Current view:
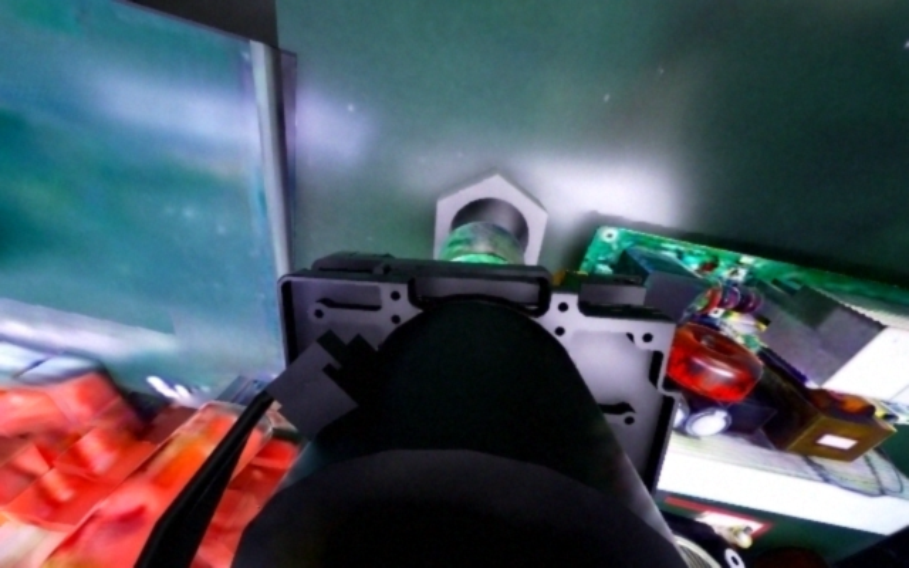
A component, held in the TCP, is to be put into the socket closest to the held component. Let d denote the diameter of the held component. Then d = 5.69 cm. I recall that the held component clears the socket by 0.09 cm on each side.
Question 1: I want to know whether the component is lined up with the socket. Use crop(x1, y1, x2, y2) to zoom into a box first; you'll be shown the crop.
crop(400, 170, 560, 330)
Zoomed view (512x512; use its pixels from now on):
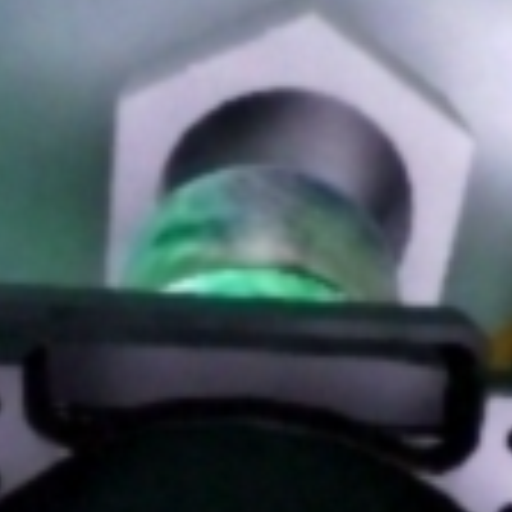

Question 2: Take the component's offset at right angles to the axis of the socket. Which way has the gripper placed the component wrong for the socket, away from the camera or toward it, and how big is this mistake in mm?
Away from the camera, 8 mm.

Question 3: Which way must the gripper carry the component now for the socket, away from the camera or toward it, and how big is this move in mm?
Toward the camera, 8 mm.

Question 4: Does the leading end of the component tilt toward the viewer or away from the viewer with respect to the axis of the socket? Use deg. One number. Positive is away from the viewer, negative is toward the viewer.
-1

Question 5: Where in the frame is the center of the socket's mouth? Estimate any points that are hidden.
(281, 219)

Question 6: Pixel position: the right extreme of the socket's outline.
(413, 217)

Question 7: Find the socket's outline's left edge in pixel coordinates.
(152, 221)

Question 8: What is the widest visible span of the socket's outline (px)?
261 px

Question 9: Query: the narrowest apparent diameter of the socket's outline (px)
246 px

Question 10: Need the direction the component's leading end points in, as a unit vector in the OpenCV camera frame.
[0.11, -0.48, 0.87]

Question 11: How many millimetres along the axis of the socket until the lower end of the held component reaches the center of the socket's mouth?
Unclear from this far: roughly 21 to 44 mm. A closer look would settle it.

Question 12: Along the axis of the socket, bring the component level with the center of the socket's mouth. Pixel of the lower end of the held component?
(259, 252)
